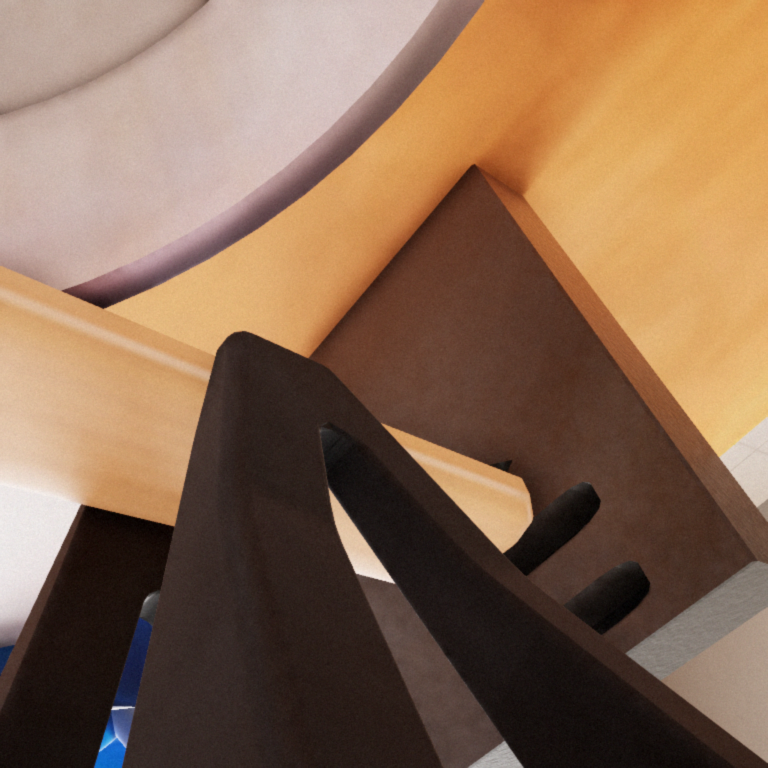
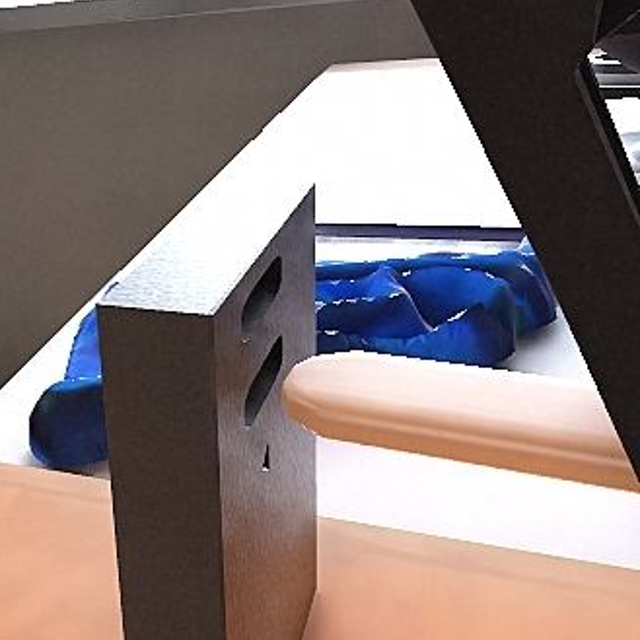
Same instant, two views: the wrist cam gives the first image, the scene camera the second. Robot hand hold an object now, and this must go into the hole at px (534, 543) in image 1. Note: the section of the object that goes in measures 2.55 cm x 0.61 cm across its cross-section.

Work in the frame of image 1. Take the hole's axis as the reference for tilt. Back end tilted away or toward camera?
toward
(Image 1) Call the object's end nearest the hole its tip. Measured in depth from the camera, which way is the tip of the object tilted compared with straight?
Away from the camera
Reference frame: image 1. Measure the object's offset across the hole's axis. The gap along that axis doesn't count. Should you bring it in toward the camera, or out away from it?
In toward the camera
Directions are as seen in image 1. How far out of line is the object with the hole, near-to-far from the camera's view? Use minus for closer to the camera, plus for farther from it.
+5.2 mm
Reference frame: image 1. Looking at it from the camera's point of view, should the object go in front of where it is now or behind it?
front
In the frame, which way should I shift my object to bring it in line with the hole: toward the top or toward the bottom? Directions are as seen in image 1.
top
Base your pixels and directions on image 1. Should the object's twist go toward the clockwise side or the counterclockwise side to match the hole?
counterclockwise
